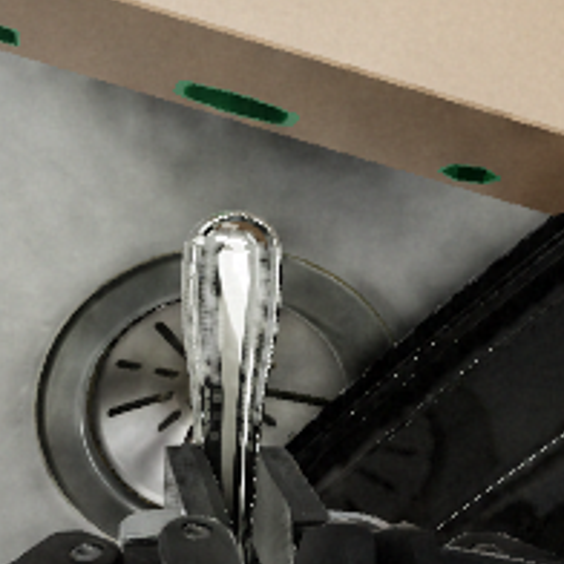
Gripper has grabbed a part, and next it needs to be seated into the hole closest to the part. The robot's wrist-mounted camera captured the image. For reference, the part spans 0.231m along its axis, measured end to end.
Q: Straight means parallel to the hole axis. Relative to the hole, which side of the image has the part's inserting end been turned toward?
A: Left
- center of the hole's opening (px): (235, 104)
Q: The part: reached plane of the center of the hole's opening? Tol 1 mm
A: no
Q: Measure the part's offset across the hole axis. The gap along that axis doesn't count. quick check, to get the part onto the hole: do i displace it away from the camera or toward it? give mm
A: toward the camera, 4.1 mm
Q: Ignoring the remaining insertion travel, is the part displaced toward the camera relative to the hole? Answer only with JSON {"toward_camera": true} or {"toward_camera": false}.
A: {"toward_camera": false}
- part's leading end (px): (233, 209)
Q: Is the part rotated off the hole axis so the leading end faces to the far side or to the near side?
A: near side
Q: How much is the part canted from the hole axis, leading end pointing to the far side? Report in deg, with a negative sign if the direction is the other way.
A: -8
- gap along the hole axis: 20.0 mm
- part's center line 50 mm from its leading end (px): (226, 445)
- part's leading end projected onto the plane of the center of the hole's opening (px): (260, 117)
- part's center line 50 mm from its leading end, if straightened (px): (166, 440)
